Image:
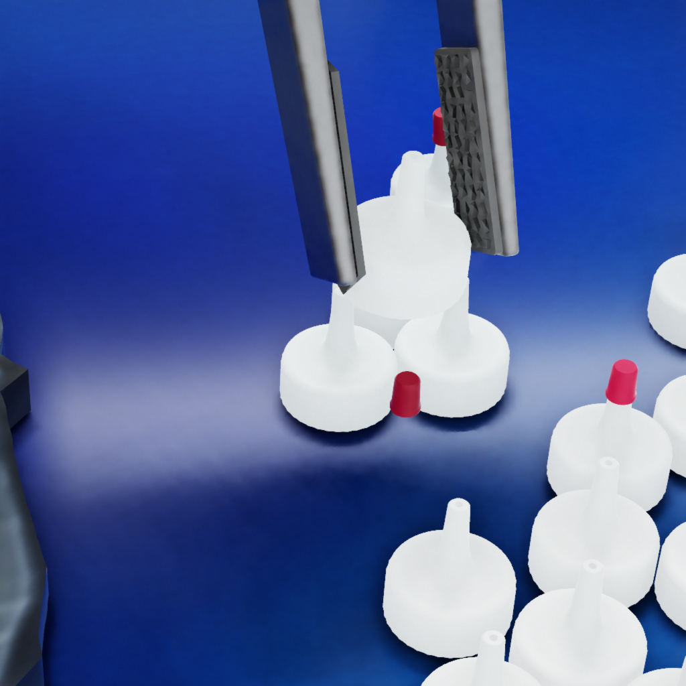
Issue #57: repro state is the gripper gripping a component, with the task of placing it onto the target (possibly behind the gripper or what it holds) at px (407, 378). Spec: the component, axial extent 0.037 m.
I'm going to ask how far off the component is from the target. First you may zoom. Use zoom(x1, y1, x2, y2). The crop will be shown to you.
zoom(230, 170, 550, 490)
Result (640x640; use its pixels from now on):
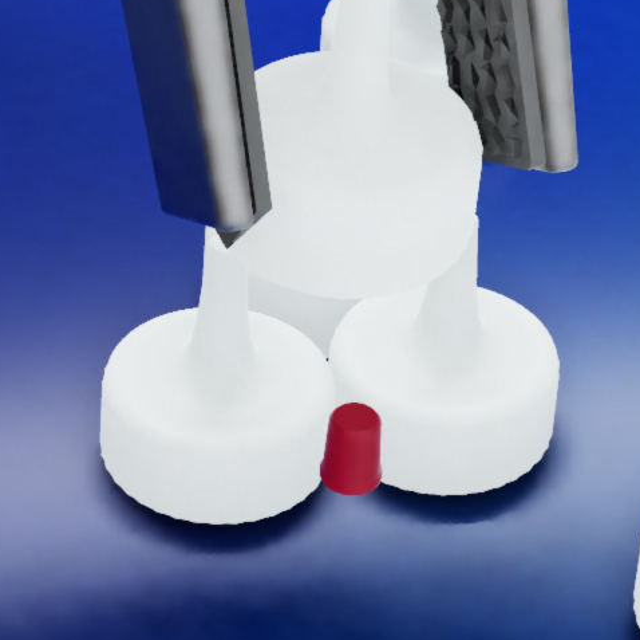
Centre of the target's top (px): [355, 416]
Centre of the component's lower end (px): [341, 212]
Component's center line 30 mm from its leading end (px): [362, 21]
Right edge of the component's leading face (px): [473, 225]
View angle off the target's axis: 50°
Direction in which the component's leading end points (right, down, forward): [-0.07, 0.74, 0.67]
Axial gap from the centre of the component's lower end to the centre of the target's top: 33.5 mm
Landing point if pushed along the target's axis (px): [325, 416]
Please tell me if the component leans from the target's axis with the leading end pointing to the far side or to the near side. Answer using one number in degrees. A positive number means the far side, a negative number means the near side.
3
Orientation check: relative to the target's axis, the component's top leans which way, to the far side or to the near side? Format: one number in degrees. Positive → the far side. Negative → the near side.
-3
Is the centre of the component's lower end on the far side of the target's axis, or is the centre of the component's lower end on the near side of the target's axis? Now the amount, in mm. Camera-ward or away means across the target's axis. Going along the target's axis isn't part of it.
Near side, 0.4 mm
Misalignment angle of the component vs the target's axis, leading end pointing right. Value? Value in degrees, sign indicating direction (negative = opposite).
-1
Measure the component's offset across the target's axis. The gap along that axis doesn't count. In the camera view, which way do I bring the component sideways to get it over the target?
To the right
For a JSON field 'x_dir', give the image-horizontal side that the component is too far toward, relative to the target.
left
